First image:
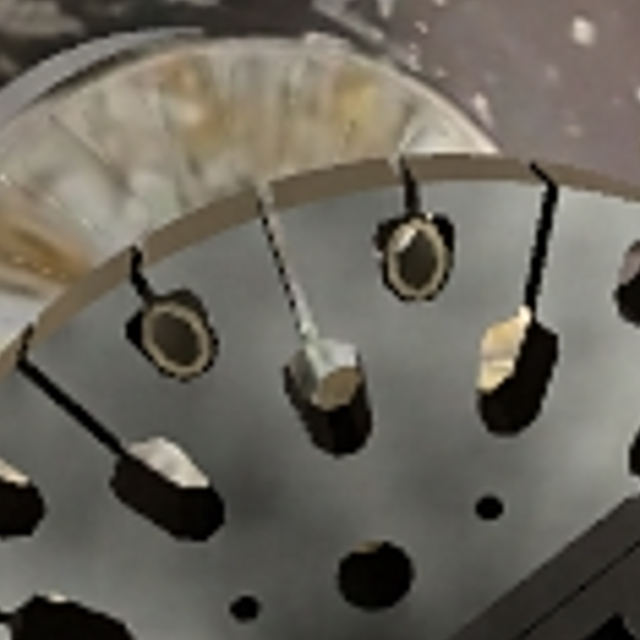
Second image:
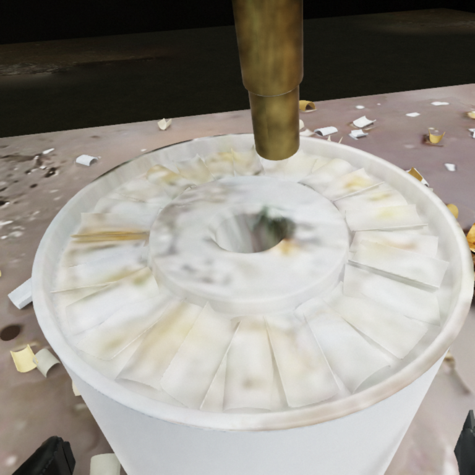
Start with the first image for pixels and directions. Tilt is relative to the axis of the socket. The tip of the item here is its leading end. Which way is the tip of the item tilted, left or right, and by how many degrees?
Right, 11 degrees
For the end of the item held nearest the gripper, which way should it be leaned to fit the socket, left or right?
right
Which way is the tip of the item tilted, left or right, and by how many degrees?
Right, 11 degrees
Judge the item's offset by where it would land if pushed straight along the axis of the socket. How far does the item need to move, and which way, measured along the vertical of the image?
1 mm toward the bottom
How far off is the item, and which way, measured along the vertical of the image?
1 mm toward the top
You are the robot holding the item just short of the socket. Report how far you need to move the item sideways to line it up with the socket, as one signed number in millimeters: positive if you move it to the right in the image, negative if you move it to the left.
-12 mm
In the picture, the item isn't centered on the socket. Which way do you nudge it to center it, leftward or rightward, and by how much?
Leftward, 12 mm
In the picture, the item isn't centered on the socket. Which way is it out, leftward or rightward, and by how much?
Rightward, 12 mm
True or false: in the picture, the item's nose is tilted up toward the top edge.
True
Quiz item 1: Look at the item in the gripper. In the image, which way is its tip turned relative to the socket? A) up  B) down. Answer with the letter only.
A
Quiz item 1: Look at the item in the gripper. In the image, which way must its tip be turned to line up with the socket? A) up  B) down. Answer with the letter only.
B
